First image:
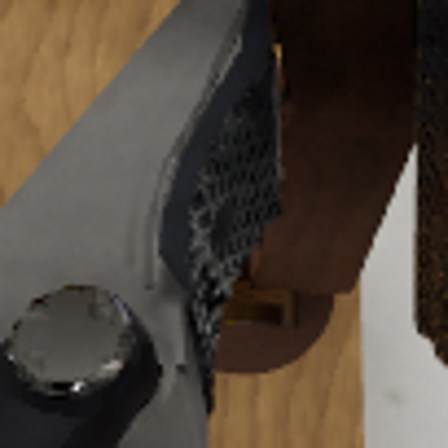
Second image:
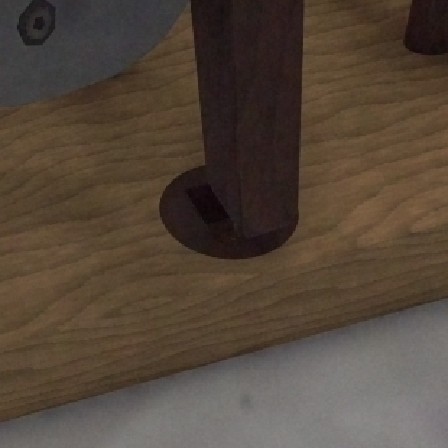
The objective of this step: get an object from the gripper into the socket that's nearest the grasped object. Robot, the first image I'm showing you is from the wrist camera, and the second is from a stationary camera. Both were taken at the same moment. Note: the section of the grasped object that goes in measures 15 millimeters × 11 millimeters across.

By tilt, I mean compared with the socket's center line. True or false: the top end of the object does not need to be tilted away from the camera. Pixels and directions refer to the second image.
False

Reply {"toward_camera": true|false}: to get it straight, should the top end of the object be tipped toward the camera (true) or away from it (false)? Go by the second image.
{"toward_camera": false}

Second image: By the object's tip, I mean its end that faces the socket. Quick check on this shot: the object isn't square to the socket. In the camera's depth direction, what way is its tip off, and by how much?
Away from the camera, 1.8°

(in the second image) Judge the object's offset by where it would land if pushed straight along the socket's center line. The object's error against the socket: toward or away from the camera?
Toward

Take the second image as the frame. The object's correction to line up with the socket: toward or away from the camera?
Away

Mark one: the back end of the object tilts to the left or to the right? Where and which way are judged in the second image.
left

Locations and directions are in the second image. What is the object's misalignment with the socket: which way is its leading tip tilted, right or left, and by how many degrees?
Right, 3.2 degrees

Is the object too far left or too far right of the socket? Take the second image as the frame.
right

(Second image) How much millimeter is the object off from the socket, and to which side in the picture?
5 mm to the right

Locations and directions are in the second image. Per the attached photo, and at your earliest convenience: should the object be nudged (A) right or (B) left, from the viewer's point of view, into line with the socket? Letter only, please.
B
